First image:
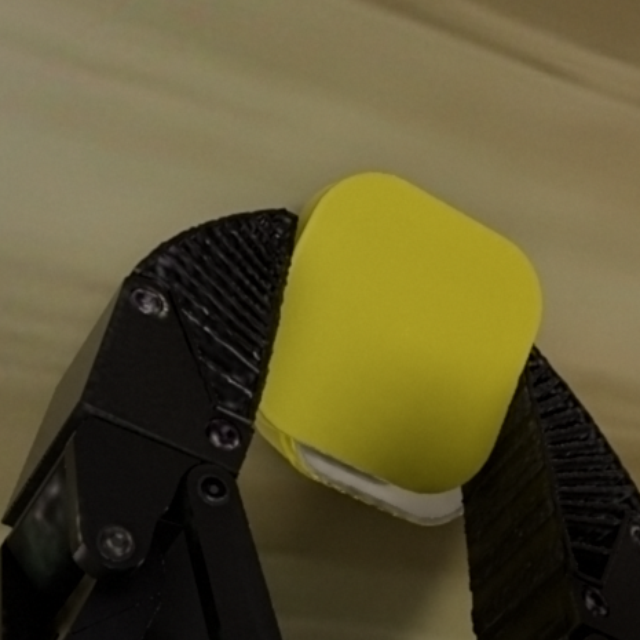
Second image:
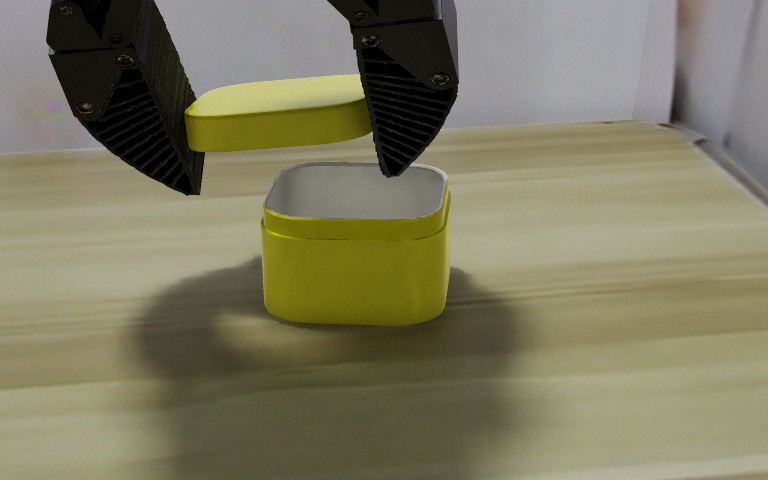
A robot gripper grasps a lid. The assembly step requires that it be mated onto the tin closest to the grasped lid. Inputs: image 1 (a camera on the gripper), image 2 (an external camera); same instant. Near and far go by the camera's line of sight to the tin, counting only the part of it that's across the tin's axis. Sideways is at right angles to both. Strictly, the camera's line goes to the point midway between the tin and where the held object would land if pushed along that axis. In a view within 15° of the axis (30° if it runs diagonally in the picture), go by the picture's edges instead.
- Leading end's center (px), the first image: [386, 330]
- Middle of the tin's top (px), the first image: [419, 393]
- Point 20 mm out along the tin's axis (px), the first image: [459, 413]
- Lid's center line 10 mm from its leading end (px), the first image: [404, 330]
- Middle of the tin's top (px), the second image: [357, 189]
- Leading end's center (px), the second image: [287, 129]
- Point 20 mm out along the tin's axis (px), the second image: [356, 125]
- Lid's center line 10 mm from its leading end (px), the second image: [283, 96]
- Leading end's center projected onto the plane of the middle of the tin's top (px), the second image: [289, 178]
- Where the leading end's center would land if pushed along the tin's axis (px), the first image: [358, 319]

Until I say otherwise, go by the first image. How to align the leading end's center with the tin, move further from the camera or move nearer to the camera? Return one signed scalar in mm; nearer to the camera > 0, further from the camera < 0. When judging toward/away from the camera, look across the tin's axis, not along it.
-21.5

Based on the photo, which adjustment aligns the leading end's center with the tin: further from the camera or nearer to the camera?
Further

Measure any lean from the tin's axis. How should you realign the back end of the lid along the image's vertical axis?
Tilt it down

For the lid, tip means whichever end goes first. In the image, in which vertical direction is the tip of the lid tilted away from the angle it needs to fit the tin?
Down

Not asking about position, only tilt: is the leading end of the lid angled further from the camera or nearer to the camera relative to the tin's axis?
Further

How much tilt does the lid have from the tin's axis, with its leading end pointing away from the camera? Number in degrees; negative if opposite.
5

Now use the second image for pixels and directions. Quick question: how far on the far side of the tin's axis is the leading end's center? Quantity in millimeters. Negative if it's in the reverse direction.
11.2

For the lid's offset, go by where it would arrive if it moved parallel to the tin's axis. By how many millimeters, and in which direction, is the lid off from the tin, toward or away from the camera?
11.2 mm away from the camera
